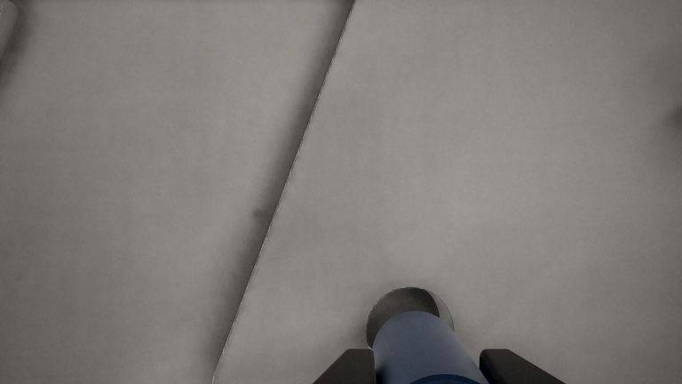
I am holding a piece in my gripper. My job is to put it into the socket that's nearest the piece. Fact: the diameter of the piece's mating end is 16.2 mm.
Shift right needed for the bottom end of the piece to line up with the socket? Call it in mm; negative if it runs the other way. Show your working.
Leading end at (415, 354), socket at (410, 331)
Gap along the axis ≈ 4.9 mm
Pushed straight in, it lands at (411, 349)
Its miss has a component of 1.6 px right
Scale that way ≈ 5.2 px/mm
Offset = 1.6 / 5.2 = 0.3 mm
Answer: -0.3
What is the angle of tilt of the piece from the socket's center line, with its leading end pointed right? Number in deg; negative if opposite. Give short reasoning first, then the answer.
Leading end at (415, 354)
20 mm back along its center line: (424, 380)
If it were straight, that would be at (436, 378)
The difference has a component of 11.6 px left
At about 6.36 px/mm, that's 11.6 / 6.36 = 1.8 mm
Its back end leans asin(1.8 / 20) = 5° that way, so its leading end points right
Answer: 5
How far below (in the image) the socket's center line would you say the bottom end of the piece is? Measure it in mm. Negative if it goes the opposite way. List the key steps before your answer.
Leading end at (415, 354), socket at (410, 331)
Gap along the axis ≈ 4.9 mm
Pushed straight in, it lands at (411, 349)
Its miss has a component of 17.9 px down in the image
Scale that way ≈ 5.28 px/mm
Offset = 17.9 / 5.28 = 3.4 mm
Answer: 3.4
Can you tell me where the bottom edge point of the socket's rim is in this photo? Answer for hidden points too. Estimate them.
(410, 376)
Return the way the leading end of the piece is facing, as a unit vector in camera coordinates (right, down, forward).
[0.04, 0.03, 1.00]
